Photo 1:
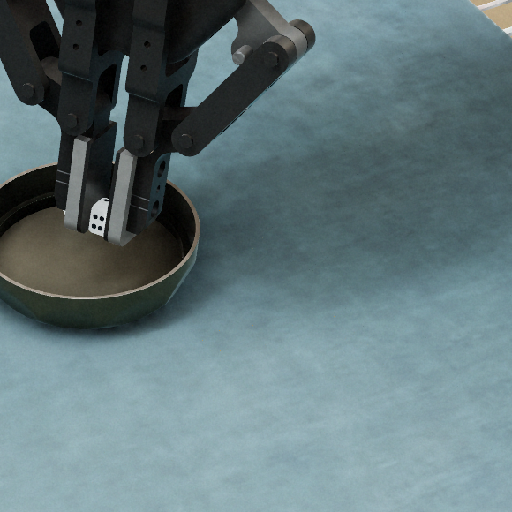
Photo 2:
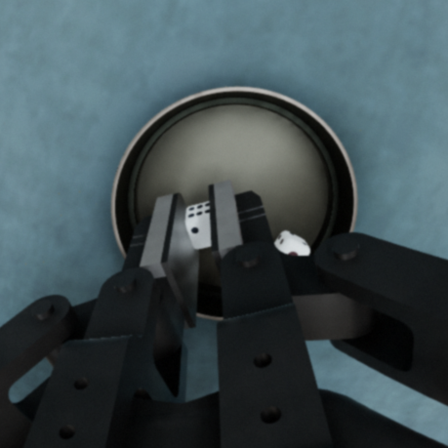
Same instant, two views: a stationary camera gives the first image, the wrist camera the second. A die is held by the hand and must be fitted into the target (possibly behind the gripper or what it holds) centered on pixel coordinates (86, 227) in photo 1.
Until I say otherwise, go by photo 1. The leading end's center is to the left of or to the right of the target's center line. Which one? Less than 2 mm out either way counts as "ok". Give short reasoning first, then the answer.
Leading end at x=105, y=231, target at x=86, y=227
Gap along the axis ≈ 3.6 mm
Pushed straight in, it lands at x=105, y=239
Its miss has a component of 19.0 px to the right
Scale that way ≈ 2.76 px/mm
Offset = 19.0 / 2.76 = 6.9 mm
Answer: right

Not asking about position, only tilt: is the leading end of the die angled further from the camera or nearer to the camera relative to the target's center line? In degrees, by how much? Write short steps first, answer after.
Leading end at x=105, y=231
10 mm back along its center line: x=109, y=207
If it were straight, that would be at x=104, y=209
The difference has a component of 3.1 px further from the camera
At about 1.7 px/mm, that's 3.1 / 1.7 = 1.8 mm
Its back end leans asin(1.8 / 10) = 10° that way, so its leading end points nearer to the camera
Answer: 10 degrees nearer

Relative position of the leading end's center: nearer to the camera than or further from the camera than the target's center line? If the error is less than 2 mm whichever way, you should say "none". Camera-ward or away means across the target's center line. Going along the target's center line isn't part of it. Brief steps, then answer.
Photo 1: leading end at x=105, y=231, target at x=86, y=227
Photo 2: leading end at x=205, y=215, target at x=236, y=214
Let g be the gap along the axis, d the offset away from photo 1's camera, and s the offset to the right in photo 1
s ≈ 6.9 mm
In photo 1 it looks -1.7 mm out along the axis: 0.79 g + 0.62 d = -1.7
In photo 2 it looks -1.4 mm out along the axis: 0.3 g + 0.81 d + 0.51 s = -1.4
Solving: g = 3.7 mm, d = -7.4 mm
Answer: nearer

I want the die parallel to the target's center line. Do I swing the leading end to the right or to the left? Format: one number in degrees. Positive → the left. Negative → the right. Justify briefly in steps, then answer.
Leading end at x=105, y=231
10 mm back along its center line: x=109, y=207
If it were straight, that would be at x=104, y=209
The difference has a component of 4.2 px to the right
At about 2.78 px/mm, that's 4.2 / 2.78 = 1.5 mm
Its back end leans asin(1.5 / 10) = 9° that way, so its leading end points to the left
Answer: -9

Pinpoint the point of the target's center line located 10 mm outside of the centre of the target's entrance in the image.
x=85, y=205

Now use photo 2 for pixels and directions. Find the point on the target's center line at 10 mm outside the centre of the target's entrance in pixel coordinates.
x=238, y=223

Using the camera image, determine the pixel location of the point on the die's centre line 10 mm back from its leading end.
x=204, y=232

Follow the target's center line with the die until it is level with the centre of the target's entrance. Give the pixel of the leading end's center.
x=205, y=212

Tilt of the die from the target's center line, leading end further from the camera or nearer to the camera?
nearer

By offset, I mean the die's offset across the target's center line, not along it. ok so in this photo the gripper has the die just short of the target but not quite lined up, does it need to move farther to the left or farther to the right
farther to the right

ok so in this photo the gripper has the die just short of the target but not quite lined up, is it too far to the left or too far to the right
too far to the left
